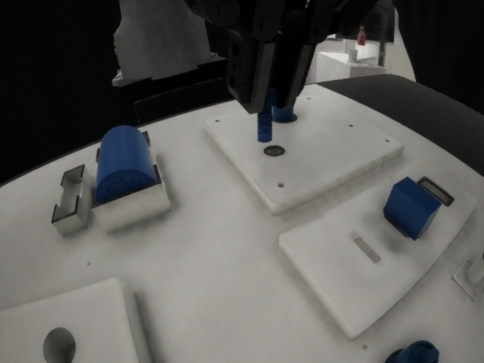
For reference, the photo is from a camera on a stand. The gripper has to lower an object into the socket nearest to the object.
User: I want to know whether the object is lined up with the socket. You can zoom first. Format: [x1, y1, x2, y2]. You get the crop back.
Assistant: [200, 70, 310, 180]
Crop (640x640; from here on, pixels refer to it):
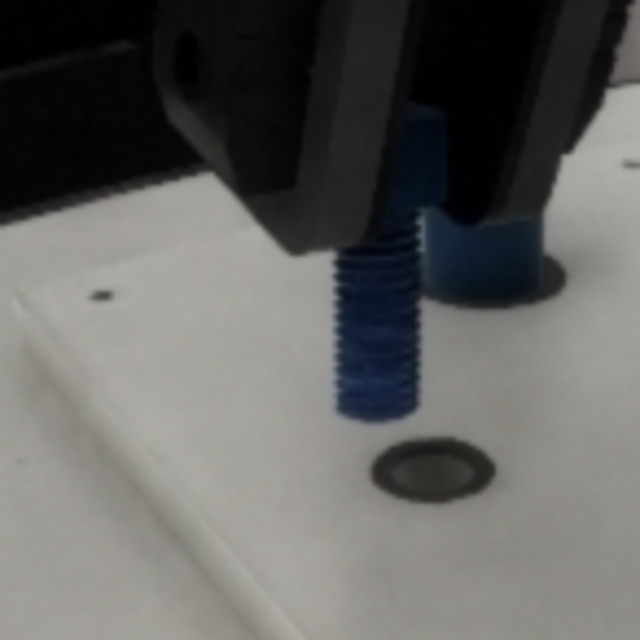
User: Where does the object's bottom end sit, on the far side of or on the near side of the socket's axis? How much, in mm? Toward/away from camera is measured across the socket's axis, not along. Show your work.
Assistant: Leading end at (377, 409), socket at (432, 469)
Gap along the axis ≈ 11.3 mm
Pushed straight in, it lands at (381, 507)
Its miss has a component of 37.4 px to the near side
Scale that way ≈ 5.37 px/mm
Offset = 37.4 / 5.37 = 7.0 mm
Final answer: Near side, 7.0 mm
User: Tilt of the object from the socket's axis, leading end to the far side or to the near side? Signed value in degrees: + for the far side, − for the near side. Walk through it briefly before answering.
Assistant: Leading end at (377, 409)
10 mm back along its center line: (377, 308)
If it were straight, that would be at (374, 315)
The difference has a component of 8.3 px to the far side
At about 4.72 px/mm, that's 8.3 / 4.72 = 1.8 mm
Its top leans asin(1.8 / 10) = 10° that way, so its leading end points to the near side
Final answer: -10
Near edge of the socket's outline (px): (433, 492)
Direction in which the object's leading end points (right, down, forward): [0.03, 0.87, 0.49]
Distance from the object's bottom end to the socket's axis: 8.8 mm
